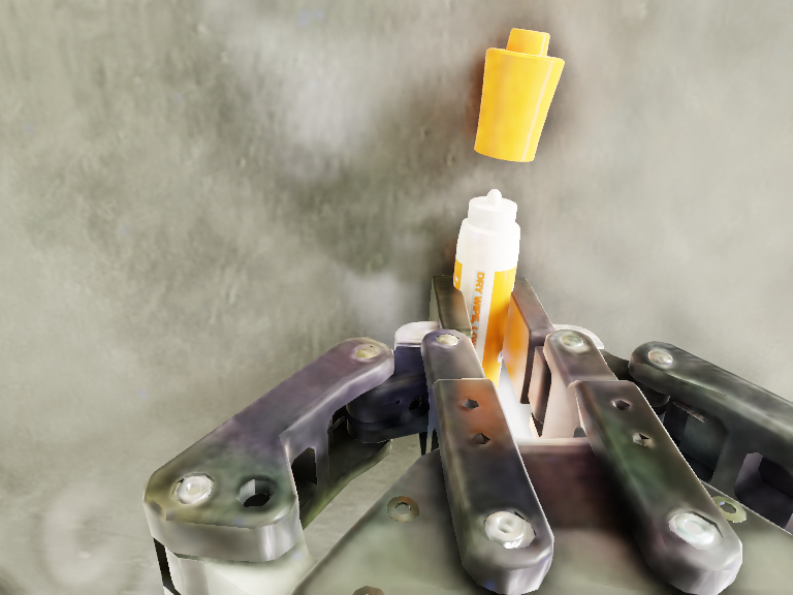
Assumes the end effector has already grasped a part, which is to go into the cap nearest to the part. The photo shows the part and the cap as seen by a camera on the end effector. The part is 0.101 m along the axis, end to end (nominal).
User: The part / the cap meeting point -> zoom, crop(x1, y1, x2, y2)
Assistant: crop(310, 100, 580, 370)
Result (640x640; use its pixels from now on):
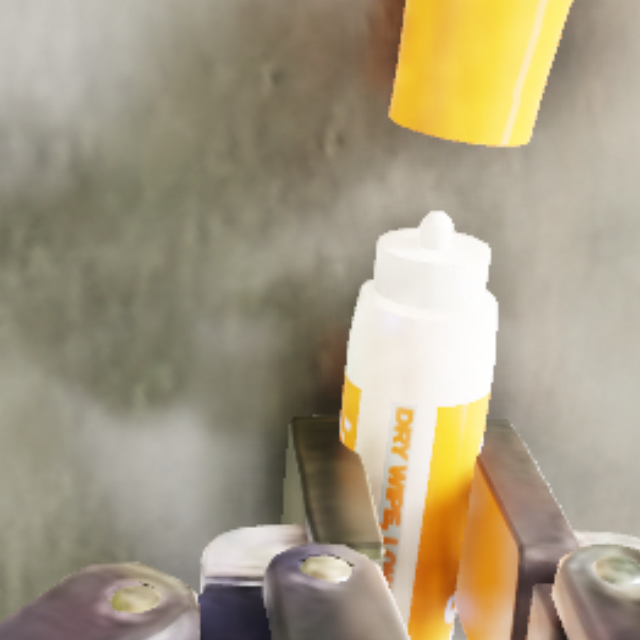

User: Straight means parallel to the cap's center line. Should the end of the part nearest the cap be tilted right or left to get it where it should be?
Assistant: right

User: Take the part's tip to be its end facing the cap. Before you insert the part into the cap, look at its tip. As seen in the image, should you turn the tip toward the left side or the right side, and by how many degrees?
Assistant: The right side, 5.0 degrees

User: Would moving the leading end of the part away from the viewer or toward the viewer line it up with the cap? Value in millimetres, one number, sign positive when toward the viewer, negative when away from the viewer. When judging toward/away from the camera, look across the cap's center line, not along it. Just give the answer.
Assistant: 0

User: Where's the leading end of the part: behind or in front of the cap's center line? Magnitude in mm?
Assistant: 0 mm

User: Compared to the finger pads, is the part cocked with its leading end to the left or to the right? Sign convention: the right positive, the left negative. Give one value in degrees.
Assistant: 0.4

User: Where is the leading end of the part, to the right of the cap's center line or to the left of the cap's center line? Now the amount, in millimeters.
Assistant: 0 mm

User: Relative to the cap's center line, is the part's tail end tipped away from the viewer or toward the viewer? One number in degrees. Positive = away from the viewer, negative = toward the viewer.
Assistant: 2.1

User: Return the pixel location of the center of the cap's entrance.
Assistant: (459, 127)

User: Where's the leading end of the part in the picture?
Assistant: (438, 211)

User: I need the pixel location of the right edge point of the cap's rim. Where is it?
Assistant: (523, 138)

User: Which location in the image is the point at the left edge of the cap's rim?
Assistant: (395, 115)

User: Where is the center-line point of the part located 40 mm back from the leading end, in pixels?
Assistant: (398, 522)

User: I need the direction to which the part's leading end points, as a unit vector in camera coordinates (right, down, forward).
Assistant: [0.04, -0.88, -0.47]

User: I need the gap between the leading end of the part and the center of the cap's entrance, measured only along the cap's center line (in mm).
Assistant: 9 mm

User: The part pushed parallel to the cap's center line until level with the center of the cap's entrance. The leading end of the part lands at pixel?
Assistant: (457, 127)

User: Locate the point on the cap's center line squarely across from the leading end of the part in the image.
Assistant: (440, 211)
